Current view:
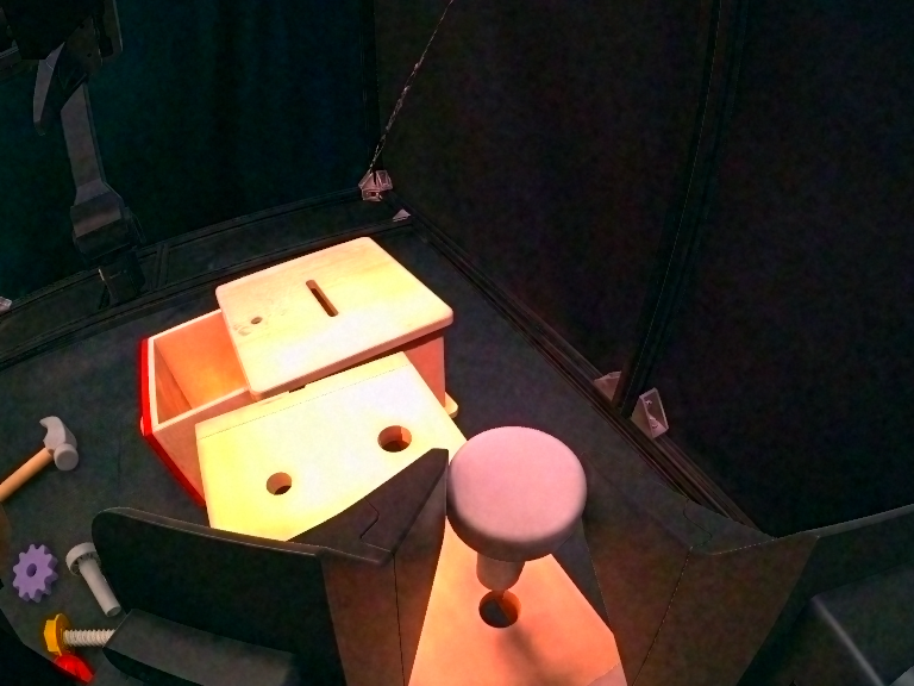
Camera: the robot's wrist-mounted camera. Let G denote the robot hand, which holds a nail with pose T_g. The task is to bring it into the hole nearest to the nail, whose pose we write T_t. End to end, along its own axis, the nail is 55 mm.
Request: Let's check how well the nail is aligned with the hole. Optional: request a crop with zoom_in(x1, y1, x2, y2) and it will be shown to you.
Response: zoom_in(410, 476, 620, 686)
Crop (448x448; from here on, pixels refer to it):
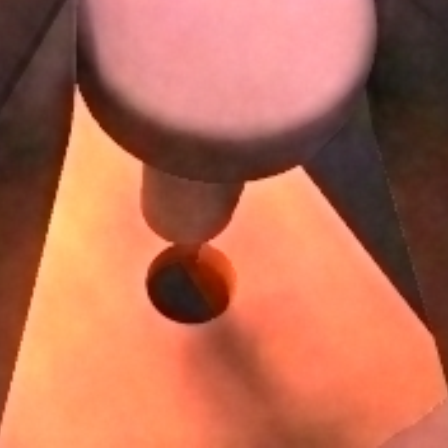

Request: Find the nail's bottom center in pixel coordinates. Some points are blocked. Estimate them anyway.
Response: [187, 203]

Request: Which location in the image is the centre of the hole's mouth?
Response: [191, 282]

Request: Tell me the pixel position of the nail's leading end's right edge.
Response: [233, 213]

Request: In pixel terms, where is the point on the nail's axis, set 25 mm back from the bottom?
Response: [203, 131]

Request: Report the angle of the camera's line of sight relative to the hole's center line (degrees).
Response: 17°

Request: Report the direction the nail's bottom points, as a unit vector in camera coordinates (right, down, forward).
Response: [-0.01, 0.78, 0.63]

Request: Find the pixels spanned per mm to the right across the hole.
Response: 5.7

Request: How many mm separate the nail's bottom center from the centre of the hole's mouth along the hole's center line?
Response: 30.2 mm

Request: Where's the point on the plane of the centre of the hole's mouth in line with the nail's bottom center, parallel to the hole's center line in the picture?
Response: [174, 263]

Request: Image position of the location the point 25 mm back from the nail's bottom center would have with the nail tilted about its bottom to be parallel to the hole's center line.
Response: [201, 134]

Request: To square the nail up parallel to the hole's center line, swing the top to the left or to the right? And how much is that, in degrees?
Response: 0°

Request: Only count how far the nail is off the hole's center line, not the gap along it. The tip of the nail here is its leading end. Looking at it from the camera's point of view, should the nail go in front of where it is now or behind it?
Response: front

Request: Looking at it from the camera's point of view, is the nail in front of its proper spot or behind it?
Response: behind

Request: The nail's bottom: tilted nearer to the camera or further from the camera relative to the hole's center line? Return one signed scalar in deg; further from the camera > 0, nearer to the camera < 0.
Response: -1
